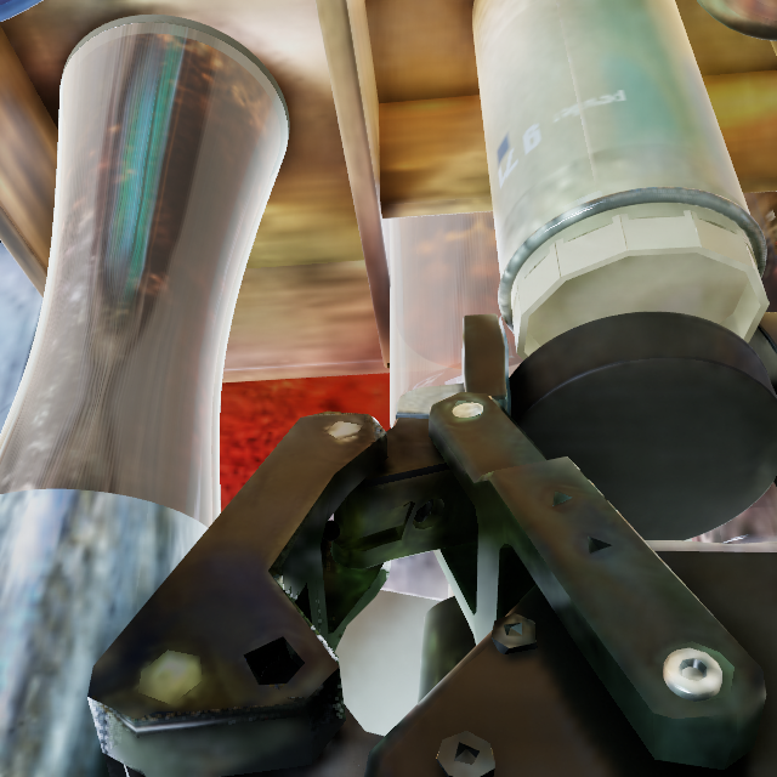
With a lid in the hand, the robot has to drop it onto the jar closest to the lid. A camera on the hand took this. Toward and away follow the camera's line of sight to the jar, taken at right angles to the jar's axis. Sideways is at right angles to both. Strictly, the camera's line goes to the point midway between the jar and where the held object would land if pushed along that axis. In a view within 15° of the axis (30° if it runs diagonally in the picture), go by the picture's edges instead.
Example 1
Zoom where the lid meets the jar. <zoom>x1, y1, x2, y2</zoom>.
<zoom>317, 90, 777, 550</zoom>
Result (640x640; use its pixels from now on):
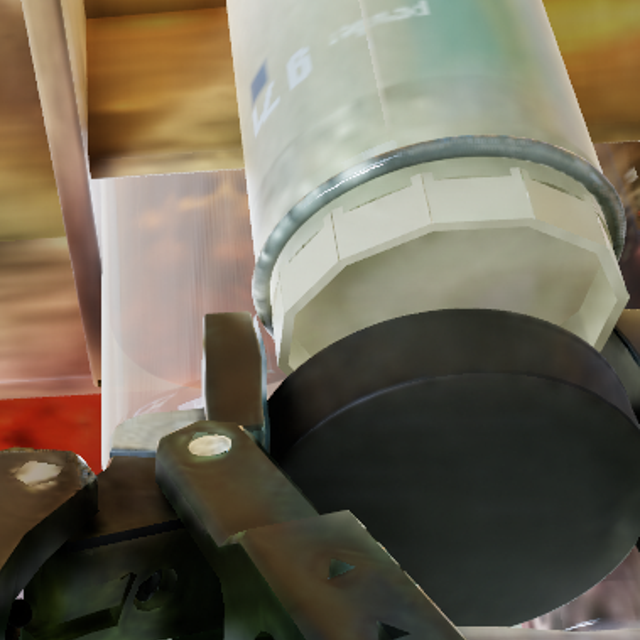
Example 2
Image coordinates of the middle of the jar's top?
(446, 333)
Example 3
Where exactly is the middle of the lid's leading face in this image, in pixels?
(432, 457)
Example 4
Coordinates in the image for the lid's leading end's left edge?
(250, 495)
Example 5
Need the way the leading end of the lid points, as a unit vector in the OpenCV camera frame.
[0.04, -0.67, 0.74]
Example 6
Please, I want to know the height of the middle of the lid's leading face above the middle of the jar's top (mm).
11.1
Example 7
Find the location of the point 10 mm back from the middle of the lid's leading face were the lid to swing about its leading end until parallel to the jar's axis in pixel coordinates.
(445, 523)
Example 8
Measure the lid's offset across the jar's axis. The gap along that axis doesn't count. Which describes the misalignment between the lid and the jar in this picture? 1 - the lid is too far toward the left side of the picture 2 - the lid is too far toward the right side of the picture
1
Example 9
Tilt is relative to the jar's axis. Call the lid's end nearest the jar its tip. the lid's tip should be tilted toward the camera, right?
yes
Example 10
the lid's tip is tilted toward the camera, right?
no
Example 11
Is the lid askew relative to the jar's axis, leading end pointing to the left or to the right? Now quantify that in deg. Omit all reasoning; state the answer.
2° left
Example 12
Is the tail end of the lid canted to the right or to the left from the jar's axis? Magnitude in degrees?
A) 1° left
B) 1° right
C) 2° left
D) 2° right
D
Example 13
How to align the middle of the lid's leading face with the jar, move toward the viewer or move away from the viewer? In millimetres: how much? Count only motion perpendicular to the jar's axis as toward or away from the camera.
11.9 mm toward
